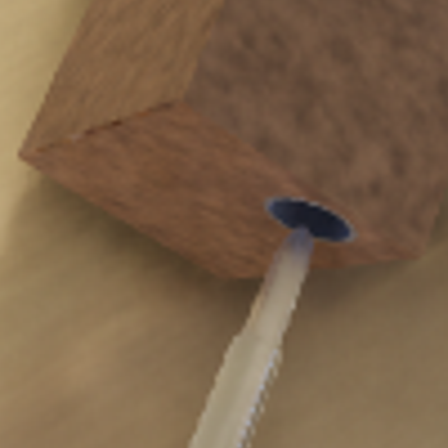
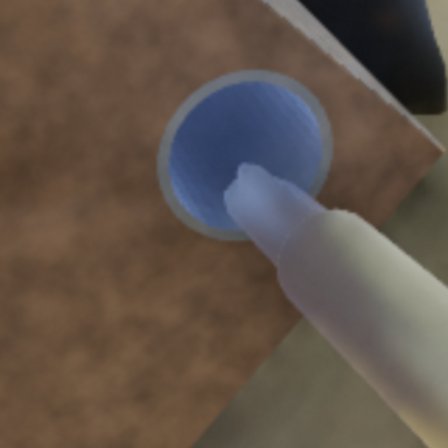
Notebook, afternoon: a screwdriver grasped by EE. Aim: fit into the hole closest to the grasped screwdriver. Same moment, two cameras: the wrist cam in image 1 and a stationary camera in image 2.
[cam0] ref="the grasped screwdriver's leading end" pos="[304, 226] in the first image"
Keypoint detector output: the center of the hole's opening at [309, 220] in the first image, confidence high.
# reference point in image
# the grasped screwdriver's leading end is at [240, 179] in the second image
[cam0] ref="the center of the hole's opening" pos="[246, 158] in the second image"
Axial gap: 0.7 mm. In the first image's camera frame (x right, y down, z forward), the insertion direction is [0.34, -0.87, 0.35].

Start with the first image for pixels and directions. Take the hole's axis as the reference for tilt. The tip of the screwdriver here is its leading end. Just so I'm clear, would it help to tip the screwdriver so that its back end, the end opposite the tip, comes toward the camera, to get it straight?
No
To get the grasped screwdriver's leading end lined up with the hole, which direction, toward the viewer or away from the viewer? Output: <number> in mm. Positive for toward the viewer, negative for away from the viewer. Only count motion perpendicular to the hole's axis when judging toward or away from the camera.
2
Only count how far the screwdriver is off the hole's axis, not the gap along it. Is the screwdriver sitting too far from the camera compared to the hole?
Yes
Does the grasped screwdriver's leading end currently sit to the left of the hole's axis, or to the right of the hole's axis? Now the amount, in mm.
0 mm
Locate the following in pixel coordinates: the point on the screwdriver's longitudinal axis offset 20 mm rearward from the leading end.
[261, 337]
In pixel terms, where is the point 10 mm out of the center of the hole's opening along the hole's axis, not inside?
[288, 277]
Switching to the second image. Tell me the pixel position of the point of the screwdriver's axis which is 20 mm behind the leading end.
[319, 253]
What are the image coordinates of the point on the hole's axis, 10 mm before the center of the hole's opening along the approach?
[282, 207]
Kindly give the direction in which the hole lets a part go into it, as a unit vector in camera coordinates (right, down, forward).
[-0.29, -0.53, 0.79]
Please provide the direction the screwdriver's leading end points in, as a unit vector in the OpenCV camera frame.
[-0.30, -0.41, 0.86]
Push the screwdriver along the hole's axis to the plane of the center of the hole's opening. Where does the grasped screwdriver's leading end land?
[237, 176]
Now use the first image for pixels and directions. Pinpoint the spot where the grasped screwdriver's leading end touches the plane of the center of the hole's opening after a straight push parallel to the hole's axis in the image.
[305, 222]
